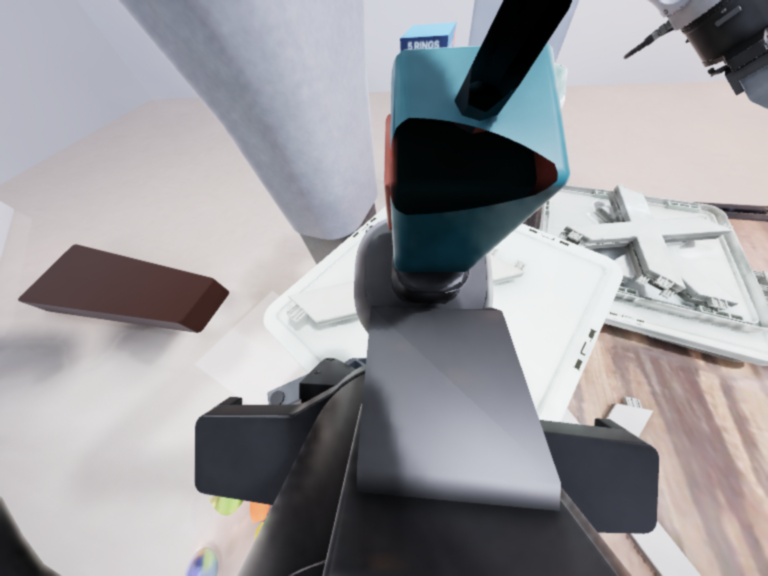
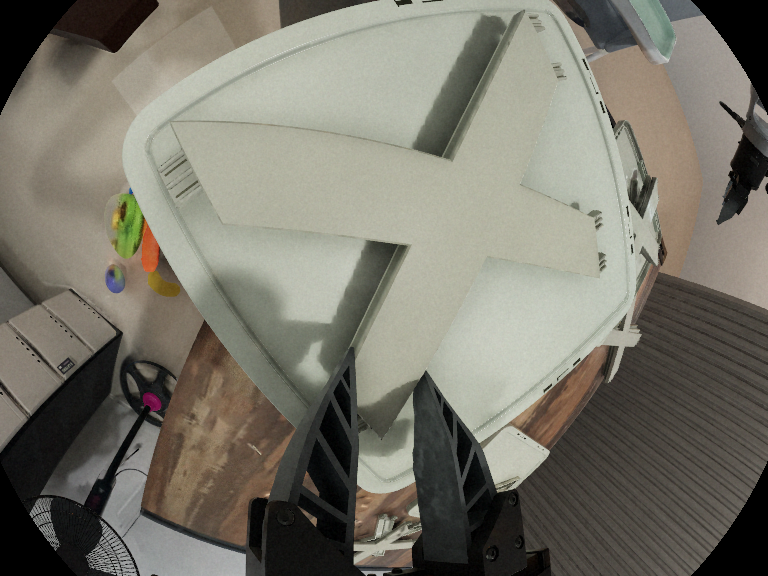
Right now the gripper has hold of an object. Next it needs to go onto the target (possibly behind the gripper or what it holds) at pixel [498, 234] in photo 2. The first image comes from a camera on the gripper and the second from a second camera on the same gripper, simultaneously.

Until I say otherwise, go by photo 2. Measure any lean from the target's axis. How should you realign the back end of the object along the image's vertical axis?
Tilt it up
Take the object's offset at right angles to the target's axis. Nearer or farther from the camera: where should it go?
farther
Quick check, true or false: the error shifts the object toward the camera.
True
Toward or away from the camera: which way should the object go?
Away from the camera
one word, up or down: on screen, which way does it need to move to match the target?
down
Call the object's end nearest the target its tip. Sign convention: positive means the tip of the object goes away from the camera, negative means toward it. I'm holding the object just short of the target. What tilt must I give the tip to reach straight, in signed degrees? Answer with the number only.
2
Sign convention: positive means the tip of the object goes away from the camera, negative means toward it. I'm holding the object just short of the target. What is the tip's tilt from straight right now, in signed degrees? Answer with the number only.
-2
